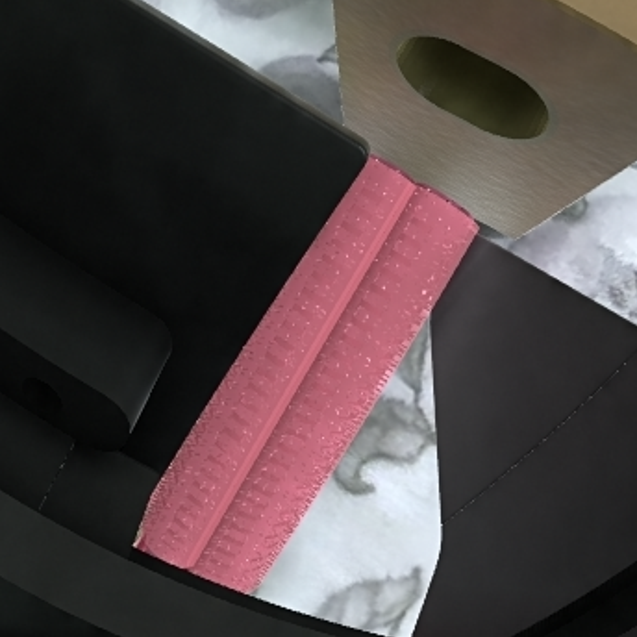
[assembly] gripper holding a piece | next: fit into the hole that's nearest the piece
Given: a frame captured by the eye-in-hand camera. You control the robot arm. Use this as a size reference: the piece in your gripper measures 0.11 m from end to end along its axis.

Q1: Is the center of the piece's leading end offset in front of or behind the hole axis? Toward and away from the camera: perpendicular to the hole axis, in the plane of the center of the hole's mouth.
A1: behind
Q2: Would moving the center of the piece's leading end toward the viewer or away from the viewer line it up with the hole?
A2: toward
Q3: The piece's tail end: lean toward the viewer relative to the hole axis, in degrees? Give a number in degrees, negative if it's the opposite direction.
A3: -8
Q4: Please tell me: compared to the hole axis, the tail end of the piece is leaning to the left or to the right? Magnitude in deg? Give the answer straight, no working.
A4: left, 2°
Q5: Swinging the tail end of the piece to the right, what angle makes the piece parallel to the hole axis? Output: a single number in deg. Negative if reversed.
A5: +2
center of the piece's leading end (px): (415, 185)
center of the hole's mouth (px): (470, 91)
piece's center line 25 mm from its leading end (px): (343, 306)
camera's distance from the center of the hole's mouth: 10.1 cm
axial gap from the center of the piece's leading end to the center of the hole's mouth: 17.4 mm
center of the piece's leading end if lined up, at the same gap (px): (424, 175)
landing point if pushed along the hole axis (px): (458, 106)
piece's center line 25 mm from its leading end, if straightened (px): (347, 310)
